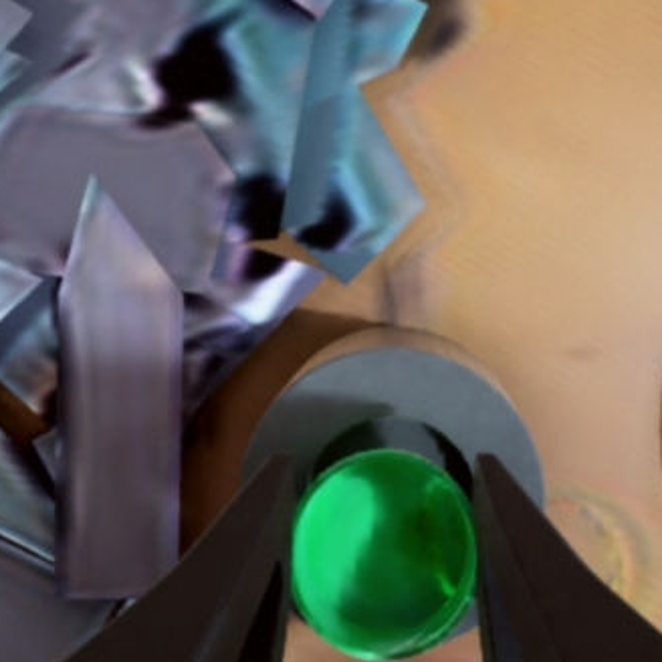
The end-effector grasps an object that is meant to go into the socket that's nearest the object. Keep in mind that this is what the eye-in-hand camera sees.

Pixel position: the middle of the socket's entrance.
(391, 501)
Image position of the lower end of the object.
(386, 540)
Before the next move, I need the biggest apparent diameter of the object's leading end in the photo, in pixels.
189
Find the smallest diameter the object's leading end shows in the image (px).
175
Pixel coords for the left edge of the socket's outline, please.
(305, 494)
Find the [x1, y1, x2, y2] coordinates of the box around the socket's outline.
[306, 416, 476, 585]
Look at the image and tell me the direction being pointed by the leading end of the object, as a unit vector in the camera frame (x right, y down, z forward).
[0.02, 0.23, 0.97]
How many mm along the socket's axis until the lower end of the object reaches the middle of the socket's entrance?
10.7 mm
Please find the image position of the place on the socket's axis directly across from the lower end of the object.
(389, 526)
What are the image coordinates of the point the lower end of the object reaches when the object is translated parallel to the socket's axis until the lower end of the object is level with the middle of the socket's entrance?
(388, 514)
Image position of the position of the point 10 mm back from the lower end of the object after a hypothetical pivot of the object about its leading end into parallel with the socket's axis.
(383, 569)
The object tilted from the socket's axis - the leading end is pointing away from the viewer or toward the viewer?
Away
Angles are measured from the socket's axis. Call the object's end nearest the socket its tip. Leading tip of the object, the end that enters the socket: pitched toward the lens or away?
Away
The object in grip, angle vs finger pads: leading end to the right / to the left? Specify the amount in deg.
2 degrees right
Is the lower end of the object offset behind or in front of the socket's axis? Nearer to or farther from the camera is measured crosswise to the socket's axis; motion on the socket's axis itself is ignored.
Behind
